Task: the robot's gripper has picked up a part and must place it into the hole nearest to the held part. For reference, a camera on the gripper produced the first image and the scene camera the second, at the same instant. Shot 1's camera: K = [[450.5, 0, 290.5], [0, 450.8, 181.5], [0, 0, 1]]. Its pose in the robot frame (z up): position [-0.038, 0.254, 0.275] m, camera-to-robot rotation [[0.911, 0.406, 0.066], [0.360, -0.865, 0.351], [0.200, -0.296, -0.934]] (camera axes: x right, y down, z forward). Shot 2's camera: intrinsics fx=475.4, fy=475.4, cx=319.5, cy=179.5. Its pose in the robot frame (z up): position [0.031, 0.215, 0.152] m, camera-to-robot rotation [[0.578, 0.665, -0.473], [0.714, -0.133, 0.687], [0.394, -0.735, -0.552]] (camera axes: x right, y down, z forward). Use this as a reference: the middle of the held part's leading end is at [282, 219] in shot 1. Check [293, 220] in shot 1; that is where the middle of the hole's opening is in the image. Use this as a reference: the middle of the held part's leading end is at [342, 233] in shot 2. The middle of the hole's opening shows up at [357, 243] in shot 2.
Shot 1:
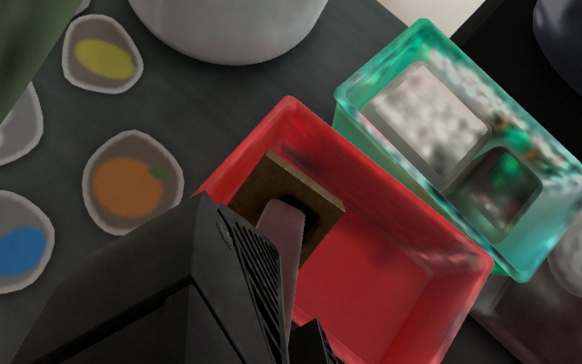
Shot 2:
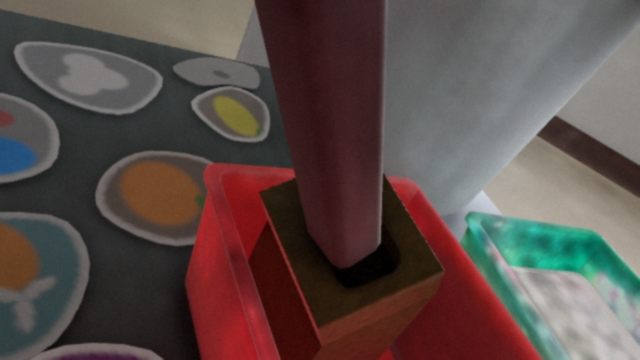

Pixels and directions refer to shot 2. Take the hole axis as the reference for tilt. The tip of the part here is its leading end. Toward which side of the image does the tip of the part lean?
Right

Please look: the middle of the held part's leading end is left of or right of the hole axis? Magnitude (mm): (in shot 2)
Left, 4.1 mm

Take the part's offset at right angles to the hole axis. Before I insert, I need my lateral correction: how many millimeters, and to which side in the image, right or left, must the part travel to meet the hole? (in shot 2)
4.1 mm, right

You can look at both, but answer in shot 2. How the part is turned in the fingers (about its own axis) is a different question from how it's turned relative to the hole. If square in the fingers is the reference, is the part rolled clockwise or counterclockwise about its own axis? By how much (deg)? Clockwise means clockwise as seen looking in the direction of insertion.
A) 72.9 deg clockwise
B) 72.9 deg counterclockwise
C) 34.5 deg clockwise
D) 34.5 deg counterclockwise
D

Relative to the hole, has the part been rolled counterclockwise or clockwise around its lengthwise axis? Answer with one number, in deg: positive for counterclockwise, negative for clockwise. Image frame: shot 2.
9.7

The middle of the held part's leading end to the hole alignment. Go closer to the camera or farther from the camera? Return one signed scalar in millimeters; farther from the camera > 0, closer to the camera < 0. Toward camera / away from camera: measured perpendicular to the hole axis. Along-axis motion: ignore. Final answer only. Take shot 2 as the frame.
-3.2

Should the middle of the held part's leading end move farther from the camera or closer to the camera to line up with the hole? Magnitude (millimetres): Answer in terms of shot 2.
Closer, 3.2 mm

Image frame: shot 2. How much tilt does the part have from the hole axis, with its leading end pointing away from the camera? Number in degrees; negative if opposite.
-1.5

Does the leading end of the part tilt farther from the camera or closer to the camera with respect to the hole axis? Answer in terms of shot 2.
Closer

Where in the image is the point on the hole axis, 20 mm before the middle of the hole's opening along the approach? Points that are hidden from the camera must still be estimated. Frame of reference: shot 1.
[291, 234]

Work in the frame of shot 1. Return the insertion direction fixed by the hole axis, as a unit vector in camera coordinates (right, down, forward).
[0.03, -0.22, 0.97]

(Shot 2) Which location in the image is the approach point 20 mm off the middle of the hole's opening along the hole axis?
[357, 209]

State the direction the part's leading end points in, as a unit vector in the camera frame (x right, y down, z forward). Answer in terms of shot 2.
[0.09, 0.57, 0.82]

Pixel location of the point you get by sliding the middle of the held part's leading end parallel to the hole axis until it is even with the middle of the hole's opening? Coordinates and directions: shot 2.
[342, 234]

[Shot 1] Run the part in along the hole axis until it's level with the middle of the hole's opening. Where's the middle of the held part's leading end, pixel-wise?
[282, 219]

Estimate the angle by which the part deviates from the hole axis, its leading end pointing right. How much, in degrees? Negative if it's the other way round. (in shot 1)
2.4

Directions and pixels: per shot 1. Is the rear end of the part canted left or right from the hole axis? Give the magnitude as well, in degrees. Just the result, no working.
Left, 2.4 deg
